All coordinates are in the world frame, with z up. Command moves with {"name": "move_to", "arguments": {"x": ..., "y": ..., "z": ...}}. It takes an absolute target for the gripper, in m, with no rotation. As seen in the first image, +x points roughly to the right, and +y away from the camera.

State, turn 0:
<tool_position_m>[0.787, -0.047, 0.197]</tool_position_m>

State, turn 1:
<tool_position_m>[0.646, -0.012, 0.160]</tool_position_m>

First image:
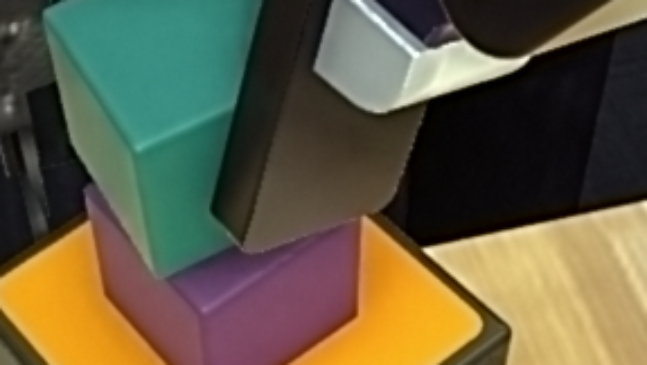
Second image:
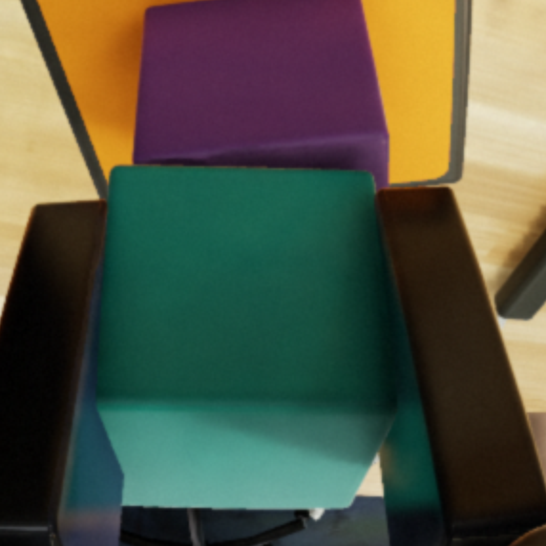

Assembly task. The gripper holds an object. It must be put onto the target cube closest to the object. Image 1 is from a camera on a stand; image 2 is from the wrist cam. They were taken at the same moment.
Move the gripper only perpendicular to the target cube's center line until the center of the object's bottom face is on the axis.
{"name": "move_to", "arguments": {"x": 0.648, "y": -0.015, "z": 0.160}}
